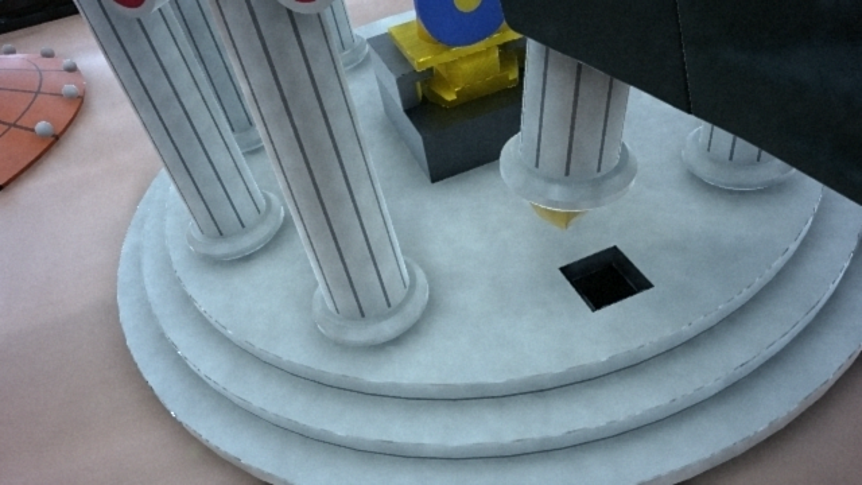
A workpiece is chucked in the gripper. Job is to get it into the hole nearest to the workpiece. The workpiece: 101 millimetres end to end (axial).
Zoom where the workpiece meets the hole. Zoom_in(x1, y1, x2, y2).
zoom_in(410, 20, 710, 320)
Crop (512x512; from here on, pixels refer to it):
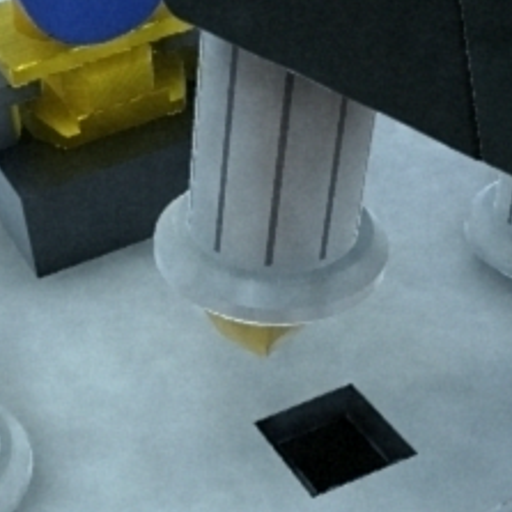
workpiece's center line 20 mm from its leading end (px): (274, 201)
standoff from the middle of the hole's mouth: 14.8 mm
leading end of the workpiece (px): (258, 334)
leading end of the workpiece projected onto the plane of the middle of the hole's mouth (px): (262, 415)
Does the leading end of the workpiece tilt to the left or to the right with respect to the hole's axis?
left
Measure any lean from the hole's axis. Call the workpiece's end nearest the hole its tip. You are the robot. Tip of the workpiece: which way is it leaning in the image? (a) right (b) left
b
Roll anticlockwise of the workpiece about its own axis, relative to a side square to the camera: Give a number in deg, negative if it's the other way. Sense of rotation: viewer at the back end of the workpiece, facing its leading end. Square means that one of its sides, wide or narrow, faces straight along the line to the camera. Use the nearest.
-34
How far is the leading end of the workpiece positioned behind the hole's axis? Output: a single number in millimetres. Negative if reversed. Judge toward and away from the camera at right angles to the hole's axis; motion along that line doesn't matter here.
4.0
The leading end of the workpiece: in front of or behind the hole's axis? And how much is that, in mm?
4.0 mm behind
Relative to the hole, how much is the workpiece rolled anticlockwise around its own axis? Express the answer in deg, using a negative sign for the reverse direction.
23
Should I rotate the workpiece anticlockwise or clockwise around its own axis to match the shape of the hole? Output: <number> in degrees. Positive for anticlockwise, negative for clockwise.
-23
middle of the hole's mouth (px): (333, 437)
